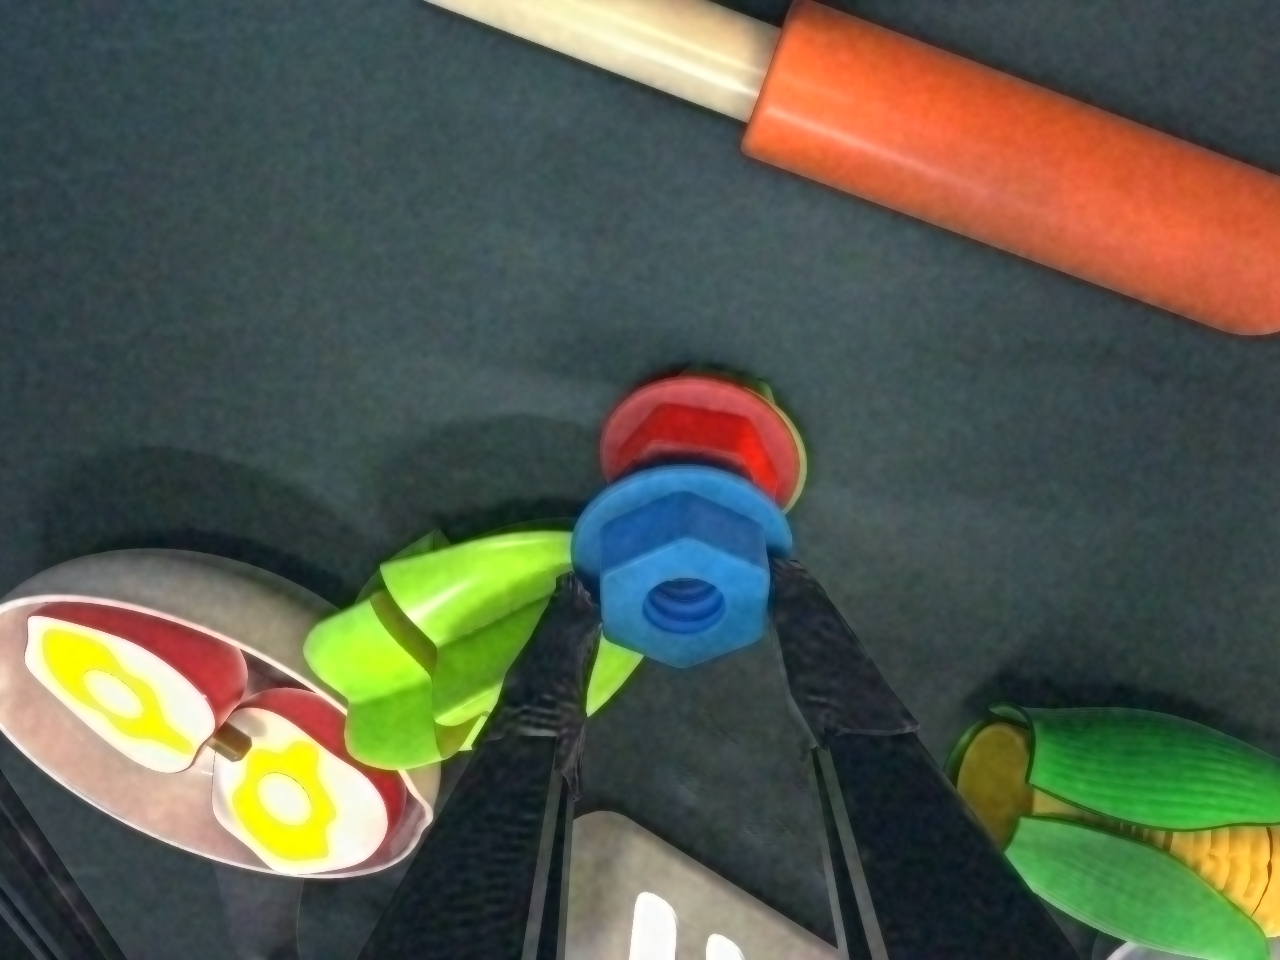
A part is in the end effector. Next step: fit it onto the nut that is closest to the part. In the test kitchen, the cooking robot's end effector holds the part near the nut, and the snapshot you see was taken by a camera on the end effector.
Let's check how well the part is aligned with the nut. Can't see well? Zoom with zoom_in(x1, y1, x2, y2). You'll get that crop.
zoom_in(460, 360, 820, 720)
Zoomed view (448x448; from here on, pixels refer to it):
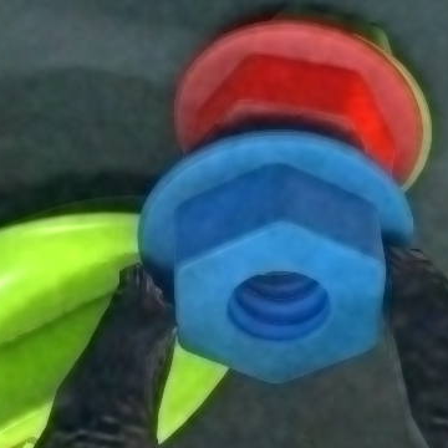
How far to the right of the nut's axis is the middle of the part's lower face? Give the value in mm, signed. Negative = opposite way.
0
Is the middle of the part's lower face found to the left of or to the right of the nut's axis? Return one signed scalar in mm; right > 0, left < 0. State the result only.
0
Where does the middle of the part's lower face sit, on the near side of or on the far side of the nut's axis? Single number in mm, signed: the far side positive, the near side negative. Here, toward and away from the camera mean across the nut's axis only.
3
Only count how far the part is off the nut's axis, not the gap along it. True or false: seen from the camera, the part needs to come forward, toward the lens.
True
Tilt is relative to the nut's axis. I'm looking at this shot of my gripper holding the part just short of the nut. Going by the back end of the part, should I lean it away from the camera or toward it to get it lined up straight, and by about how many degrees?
Away from the camera, 2°
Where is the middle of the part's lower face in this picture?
(274, 234)
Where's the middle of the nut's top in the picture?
(282, 182)
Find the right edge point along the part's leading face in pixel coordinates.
(407, 247)
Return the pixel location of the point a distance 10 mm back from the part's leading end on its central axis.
(278, 290)
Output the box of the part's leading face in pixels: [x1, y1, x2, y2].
[138, 124, 411, 327]
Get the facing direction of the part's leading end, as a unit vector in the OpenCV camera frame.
[-0.01, -0.62, 0.79]
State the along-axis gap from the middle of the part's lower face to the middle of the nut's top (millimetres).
7
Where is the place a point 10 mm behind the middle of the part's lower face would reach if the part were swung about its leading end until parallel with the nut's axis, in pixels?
(261, 290)
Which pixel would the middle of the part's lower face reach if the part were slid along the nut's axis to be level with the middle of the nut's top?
(282, 198)
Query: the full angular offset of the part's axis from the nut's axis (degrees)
11
